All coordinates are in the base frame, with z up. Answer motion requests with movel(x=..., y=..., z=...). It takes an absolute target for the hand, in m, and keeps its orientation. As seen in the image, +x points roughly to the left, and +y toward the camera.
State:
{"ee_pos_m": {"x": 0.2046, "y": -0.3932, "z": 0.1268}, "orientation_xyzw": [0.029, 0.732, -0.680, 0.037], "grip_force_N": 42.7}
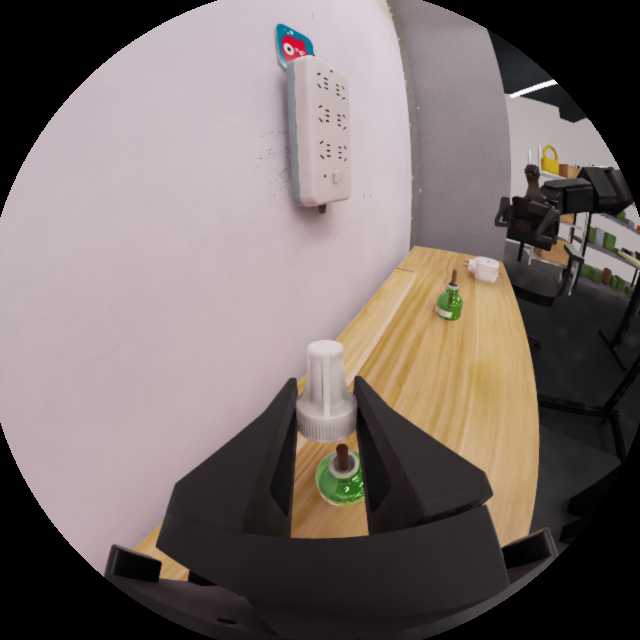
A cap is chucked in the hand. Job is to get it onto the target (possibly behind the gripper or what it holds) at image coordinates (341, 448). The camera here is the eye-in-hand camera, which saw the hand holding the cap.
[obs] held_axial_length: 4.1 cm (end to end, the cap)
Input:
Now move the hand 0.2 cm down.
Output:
movel(x=0.2046, y=-0.3932, z=0.1248)
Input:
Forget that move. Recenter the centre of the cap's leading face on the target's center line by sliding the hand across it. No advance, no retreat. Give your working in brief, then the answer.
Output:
Now at {"x": 0.2046, "y": -0.3932, "z": 0.1268}
Move by {"x": -0.0062, "y": 0.0003, "z": 0.0000}
x: 0.2046 - 0.0062 = 0.1984
y: -0.3932 + 0.0003 = -0.3929
z: 0.1268 + 0.0000 = 0.1268
So: movel(x=0.1984, y=-0.3929, z=0.1268)
